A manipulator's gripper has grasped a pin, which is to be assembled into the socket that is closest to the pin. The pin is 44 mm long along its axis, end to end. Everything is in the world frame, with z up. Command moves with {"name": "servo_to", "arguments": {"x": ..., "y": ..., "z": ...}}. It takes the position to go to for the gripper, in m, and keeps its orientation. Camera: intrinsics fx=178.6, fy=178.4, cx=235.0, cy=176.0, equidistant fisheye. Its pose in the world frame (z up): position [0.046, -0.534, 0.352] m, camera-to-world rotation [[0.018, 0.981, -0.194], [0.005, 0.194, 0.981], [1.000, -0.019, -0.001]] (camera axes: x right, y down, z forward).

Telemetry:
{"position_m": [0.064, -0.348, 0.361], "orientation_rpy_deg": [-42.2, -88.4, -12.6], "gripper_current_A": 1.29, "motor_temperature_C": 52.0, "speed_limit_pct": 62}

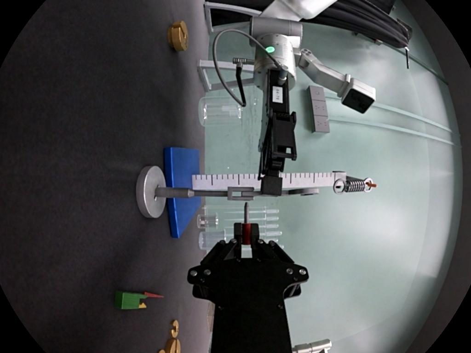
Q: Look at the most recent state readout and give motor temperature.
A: 52.0 C
